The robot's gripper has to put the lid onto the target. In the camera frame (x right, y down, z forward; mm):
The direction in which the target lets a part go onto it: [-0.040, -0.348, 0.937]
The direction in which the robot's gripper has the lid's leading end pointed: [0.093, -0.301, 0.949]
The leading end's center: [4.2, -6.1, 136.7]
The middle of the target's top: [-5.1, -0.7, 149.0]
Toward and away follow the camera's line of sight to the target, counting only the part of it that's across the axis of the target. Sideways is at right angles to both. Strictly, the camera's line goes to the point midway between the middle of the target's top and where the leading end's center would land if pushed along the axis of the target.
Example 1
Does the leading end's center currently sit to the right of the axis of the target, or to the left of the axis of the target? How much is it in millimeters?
right, 9.8 mm

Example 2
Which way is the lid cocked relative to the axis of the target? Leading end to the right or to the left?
right

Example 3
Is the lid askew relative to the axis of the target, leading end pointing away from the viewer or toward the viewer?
away

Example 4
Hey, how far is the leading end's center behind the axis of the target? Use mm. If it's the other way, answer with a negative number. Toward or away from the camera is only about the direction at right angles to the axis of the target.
-8.3
